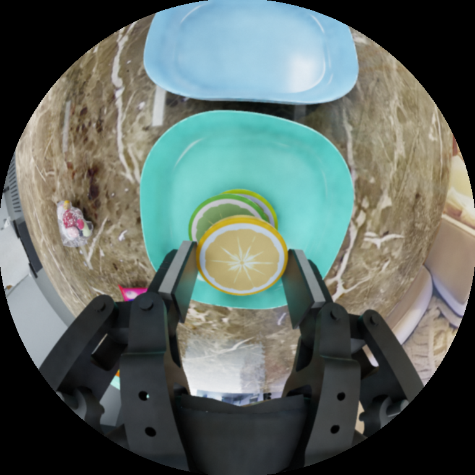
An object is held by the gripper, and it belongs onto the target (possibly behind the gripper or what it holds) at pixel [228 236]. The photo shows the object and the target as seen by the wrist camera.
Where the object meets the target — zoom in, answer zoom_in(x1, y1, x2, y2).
zoom_in(120, 130, 320, 330)
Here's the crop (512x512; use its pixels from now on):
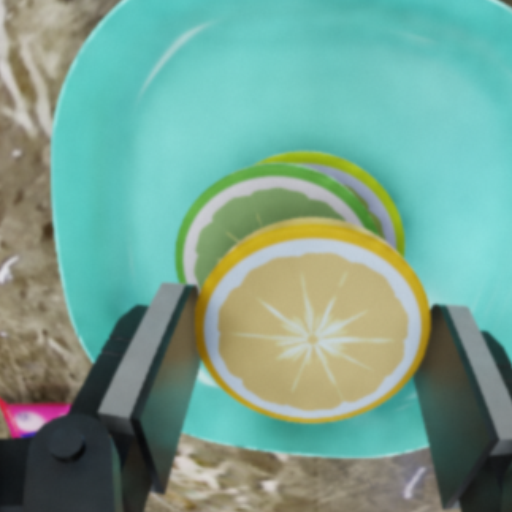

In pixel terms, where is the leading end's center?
(312, 319)

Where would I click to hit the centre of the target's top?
(277, 271)

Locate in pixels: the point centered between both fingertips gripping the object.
(313, 341)

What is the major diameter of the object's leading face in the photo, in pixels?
215

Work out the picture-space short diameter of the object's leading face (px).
183

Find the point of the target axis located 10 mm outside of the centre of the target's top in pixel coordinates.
(273, 291)

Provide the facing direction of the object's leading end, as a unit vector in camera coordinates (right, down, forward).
[0.00, -0.44, 0.90]

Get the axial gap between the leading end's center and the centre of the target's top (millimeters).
9

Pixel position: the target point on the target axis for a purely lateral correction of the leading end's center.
(273, 290)

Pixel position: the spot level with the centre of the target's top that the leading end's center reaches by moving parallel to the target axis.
(312, 298)

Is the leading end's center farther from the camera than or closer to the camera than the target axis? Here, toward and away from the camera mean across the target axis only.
Farther
